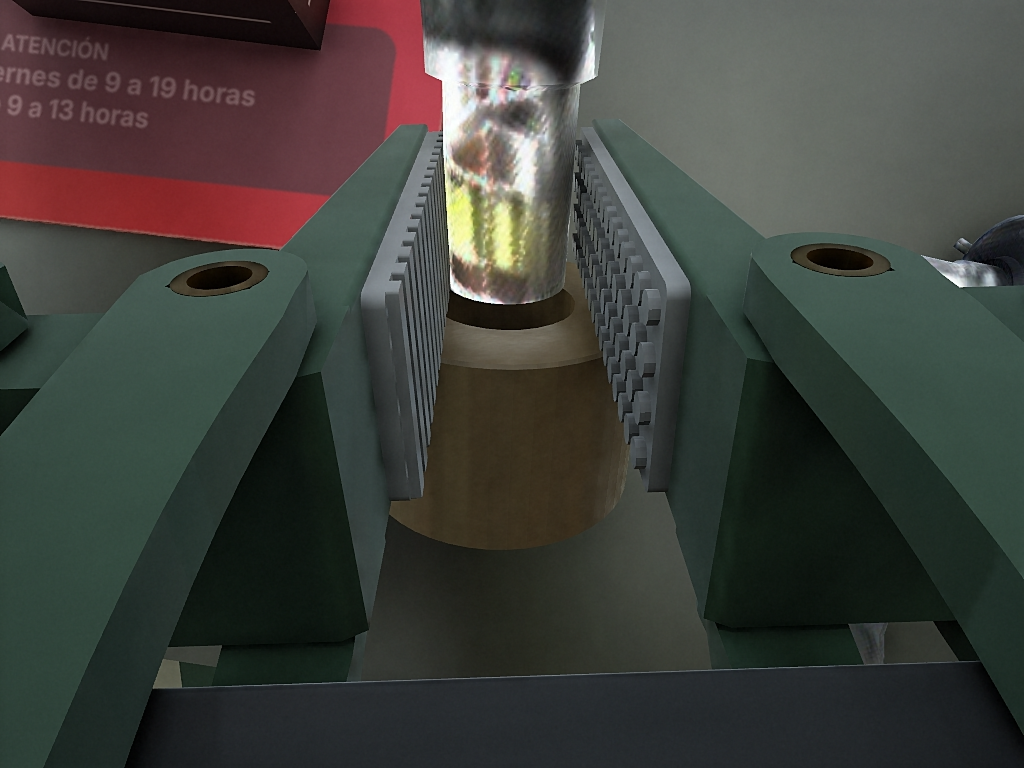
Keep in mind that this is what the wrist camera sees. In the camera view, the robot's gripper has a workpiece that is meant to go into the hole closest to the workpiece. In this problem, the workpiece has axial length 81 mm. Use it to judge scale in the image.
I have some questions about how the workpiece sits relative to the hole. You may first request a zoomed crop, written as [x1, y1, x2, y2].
[200, 0, 690, 490]
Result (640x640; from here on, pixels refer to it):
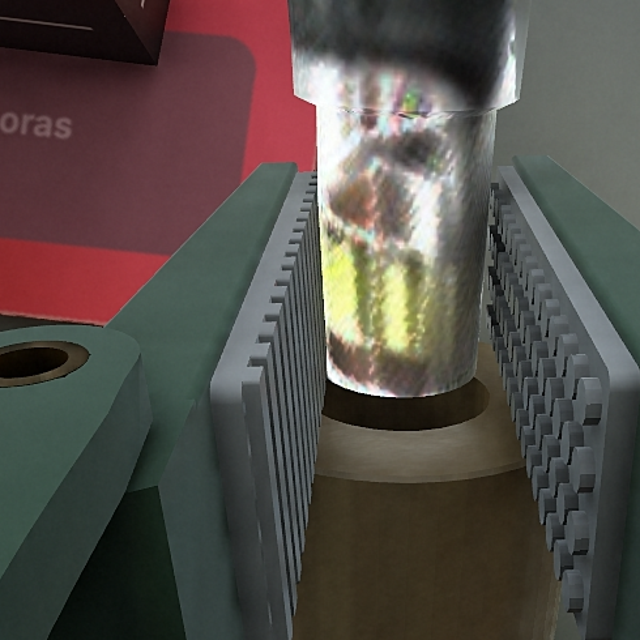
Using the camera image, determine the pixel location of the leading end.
[398, 366]
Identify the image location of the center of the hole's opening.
[395, 390]
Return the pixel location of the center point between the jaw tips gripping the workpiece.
[407, 259]
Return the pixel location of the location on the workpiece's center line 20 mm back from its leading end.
[402, 209]
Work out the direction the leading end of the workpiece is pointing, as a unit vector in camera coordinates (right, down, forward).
[-0.03, 0.87, 0.50]
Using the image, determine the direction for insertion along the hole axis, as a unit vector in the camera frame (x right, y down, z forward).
[-0.04, 0.87, 0.48]
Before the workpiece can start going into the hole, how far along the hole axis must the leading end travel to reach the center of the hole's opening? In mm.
6.0 mm
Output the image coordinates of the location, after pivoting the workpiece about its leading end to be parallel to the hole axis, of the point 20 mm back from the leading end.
[404, 208]
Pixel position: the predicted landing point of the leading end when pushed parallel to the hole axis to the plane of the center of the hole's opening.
[397, 408]
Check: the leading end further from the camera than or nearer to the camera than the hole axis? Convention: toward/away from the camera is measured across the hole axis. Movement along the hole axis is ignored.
Nearer
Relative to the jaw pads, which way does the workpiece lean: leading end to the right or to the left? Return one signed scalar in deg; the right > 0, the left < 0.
-3
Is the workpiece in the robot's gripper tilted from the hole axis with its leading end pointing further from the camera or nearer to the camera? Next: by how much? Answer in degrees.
Further, 1 deg
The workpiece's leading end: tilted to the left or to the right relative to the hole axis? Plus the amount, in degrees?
Right, 1 deg
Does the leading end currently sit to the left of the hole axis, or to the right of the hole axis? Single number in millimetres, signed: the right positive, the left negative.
0.4
